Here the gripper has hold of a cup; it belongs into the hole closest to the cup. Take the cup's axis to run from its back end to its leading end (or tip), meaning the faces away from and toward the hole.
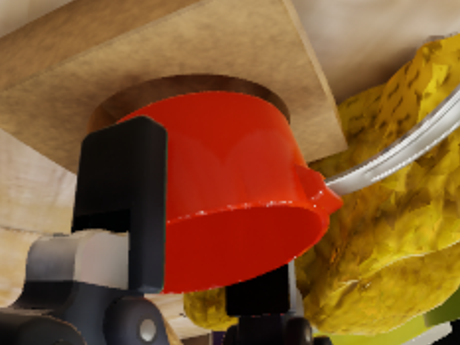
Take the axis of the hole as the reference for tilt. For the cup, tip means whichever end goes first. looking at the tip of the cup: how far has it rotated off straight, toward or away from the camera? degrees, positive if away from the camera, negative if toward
+4.9°

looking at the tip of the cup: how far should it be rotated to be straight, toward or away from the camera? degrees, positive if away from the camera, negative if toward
-4.9°

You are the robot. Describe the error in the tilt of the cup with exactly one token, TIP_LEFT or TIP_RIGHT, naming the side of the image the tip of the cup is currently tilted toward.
TIP_LEFT
